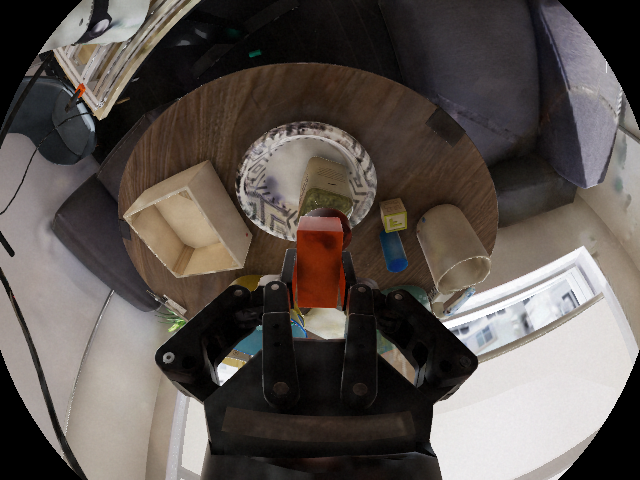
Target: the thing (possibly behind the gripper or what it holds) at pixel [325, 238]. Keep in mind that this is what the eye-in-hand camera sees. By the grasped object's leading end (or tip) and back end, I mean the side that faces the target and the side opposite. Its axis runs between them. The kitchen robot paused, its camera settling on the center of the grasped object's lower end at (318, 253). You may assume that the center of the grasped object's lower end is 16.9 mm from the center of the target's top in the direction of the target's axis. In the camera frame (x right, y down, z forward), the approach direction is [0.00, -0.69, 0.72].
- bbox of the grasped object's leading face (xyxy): [300, 215, 339, 285]
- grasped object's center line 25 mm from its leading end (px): (318, 270)
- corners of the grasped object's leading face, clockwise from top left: (300, 215), (339, 217), (334, 285), (300, 284)
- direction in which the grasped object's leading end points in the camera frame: [0.00, -0.40, 0.92]
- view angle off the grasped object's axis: 27 deg
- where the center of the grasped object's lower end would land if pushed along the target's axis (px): (318, 238)
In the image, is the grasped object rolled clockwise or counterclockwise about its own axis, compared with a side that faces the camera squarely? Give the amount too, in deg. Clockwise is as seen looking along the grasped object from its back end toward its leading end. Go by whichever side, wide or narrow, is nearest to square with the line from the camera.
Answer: clockwise, 1 deg
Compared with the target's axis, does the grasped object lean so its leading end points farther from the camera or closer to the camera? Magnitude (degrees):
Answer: farther, 20 deg
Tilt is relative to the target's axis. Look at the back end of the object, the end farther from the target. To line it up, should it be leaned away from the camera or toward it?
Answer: Away
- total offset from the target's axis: 5.5 mm
